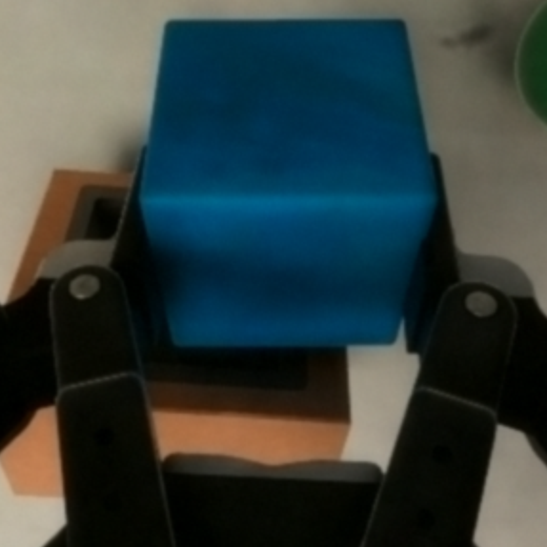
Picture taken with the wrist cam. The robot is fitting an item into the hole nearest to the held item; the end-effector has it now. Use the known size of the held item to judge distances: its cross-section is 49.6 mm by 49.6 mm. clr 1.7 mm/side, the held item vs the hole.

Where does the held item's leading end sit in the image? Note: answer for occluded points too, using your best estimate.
(282, 258)

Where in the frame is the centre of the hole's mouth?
(182, 276)

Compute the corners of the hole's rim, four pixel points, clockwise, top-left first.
(96, 196), (288, 211), (286, 371), (50, 356)

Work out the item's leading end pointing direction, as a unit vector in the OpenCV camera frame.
[0.01, 0.57, 0.82]

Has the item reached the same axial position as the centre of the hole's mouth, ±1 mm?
No

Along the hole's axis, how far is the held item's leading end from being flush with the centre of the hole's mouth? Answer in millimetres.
9.0 mm

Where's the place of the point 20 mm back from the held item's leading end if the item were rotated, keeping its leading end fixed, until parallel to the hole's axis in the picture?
(291, 197)

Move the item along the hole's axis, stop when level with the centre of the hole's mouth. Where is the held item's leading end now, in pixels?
(279, 283)

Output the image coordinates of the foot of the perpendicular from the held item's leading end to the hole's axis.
(181, 251)

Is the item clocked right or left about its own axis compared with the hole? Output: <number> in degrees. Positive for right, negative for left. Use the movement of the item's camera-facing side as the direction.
+2

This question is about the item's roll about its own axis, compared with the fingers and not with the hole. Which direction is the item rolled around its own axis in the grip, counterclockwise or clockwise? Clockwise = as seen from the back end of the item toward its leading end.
Counterclockwise

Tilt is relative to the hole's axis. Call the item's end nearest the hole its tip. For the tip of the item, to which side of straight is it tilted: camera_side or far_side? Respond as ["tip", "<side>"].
["tip", "far_side"]

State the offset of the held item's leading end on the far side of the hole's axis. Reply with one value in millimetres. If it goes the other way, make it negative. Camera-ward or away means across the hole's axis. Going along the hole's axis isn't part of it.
-0.6

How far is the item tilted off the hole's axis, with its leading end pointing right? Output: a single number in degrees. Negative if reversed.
+5

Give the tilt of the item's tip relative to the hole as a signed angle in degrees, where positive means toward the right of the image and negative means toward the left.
+5°

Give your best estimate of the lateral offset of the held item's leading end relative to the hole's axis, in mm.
24.6
